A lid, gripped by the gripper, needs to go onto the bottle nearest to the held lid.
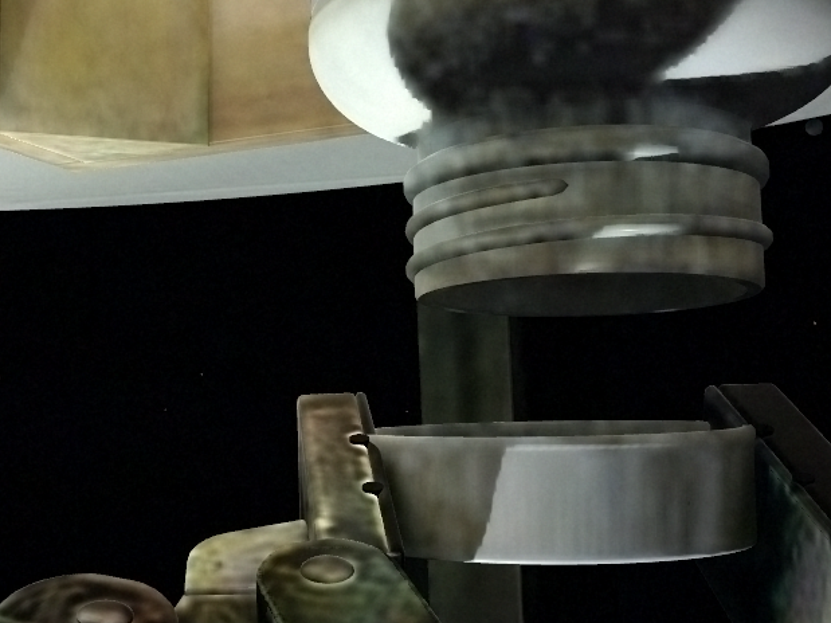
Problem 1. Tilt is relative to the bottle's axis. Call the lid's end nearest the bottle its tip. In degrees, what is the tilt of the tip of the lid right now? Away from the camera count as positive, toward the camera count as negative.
-5°
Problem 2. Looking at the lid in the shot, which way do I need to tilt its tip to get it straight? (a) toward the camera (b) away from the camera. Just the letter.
b
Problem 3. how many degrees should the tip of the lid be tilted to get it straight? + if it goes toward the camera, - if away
-5°
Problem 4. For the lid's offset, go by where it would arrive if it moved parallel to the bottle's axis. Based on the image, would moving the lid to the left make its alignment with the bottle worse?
Yes
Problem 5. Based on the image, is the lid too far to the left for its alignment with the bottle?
Yes
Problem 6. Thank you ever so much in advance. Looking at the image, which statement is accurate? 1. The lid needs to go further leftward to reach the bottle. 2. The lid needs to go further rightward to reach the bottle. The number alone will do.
2
